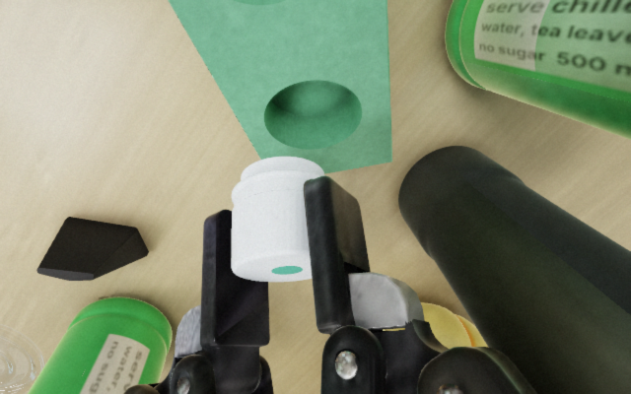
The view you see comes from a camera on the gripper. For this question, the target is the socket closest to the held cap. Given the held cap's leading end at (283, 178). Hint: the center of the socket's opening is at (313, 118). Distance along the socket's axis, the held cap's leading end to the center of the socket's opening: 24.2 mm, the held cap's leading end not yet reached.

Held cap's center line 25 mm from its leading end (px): (286, 257)
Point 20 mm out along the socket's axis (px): (318, 166)
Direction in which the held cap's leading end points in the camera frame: [-0.08, -0.90, 0.44]
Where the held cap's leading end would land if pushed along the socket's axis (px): (281, 119)
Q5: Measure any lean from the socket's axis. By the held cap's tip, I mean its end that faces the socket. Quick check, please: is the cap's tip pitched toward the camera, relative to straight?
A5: Yes
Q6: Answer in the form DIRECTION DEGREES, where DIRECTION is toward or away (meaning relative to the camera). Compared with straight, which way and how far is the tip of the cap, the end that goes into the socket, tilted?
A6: toward 4
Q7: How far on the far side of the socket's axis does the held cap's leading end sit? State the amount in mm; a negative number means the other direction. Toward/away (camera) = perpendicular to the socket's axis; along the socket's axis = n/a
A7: -0.6
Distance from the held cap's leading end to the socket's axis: 11.1 mm
